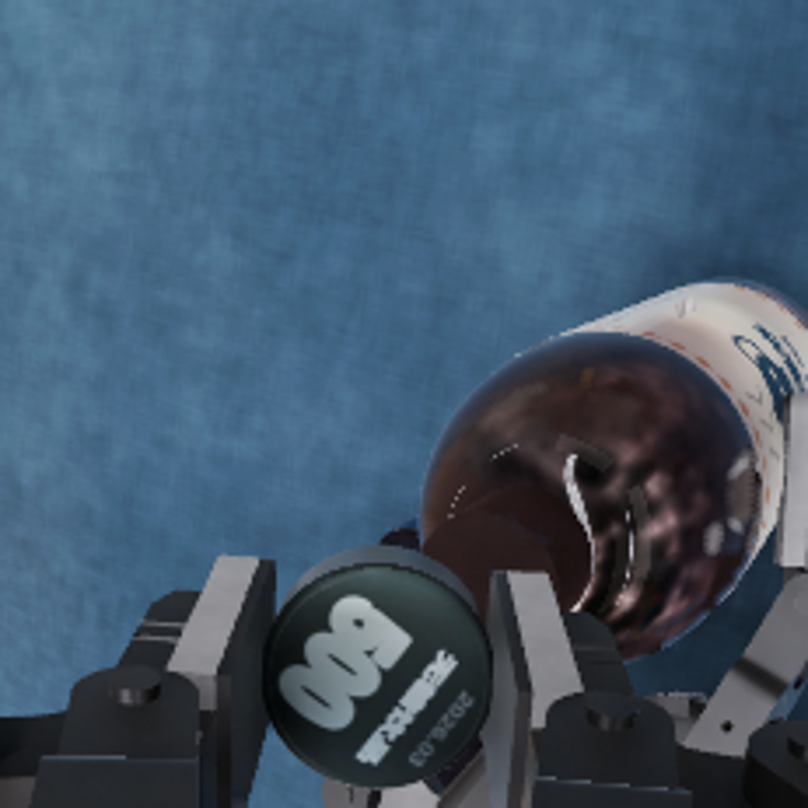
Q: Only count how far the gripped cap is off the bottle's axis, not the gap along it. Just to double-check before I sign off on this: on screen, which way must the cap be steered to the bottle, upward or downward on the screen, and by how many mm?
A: Downward, 2.8 mm
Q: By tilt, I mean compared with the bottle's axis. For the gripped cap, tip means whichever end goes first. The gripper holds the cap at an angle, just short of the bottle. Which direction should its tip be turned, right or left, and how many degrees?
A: Right, 25.8 degrees
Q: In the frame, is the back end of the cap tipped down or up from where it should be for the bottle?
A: up
